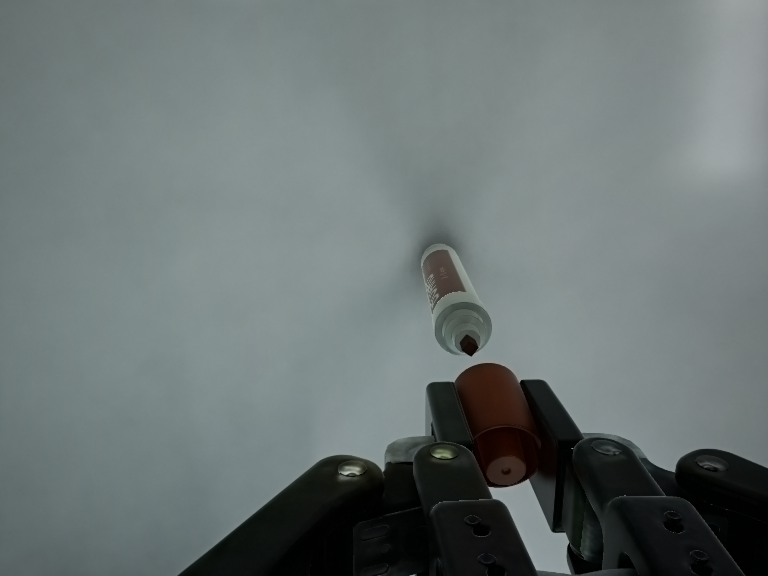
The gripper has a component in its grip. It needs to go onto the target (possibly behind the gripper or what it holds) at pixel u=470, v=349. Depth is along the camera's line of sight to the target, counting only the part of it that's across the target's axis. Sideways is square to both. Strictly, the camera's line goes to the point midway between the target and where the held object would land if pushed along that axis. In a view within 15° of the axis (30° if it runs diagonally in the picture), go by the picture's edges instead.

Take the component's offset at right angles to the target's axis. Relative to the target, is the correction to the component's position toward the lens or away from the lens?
Toward the lens
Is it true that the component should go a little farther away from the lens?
No
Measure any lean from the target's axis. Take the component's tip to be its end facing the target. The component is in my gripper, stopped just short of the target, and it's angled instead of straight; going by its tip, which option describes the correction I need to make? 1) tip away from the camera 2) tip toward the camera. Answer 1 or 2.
1
